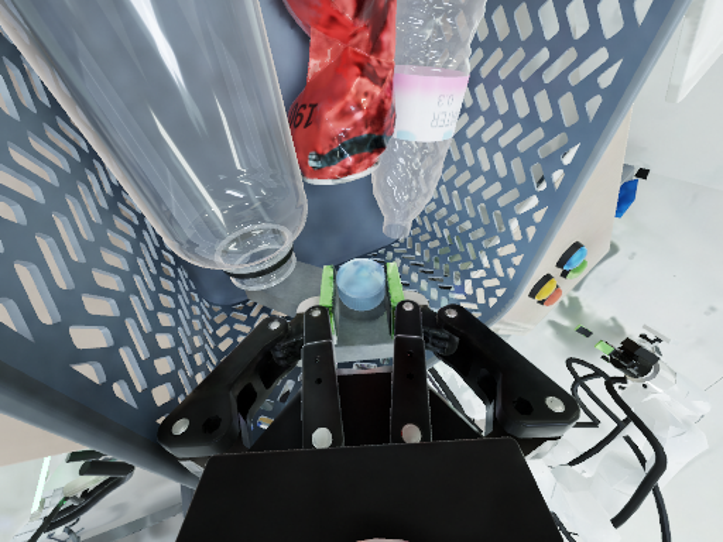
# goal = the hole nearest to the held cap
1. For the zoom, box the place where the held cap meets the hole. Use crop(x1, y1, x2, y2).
crop(300, 230, 450, 380)
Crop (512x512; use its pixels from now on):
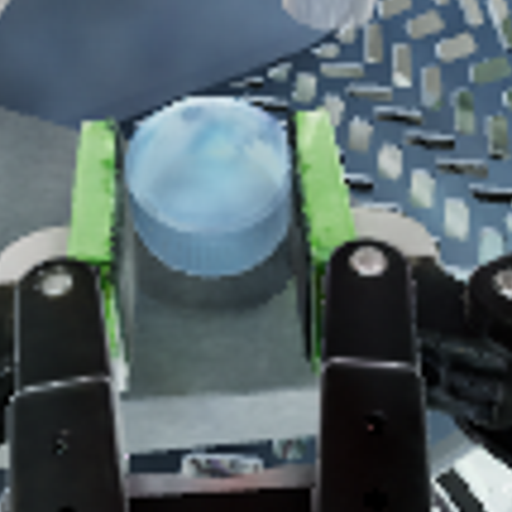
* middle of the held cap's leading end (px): (212, 212)
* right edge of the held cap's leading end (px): (289, 214)
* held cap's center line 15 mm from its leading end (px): (210, 165)
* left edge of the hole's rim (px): (123, 241)
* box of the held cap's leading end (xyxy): [136, 150, 288, 280]
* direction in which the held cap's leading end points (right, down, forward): [0.02, 0.62, 0.79]
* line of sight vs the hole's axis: 43°
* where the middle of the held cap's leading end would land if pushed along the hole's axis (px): (210, 247)
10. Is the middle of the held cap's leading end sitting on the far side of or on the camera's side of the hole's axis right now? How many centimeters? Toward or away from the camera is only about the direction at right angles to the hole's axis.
0.0 cm
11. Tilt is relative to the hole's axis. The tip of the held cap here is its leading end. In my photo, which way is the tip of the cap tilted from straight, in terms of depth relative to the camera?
Away from the camera
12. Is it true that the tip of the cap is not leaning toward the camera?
Yes
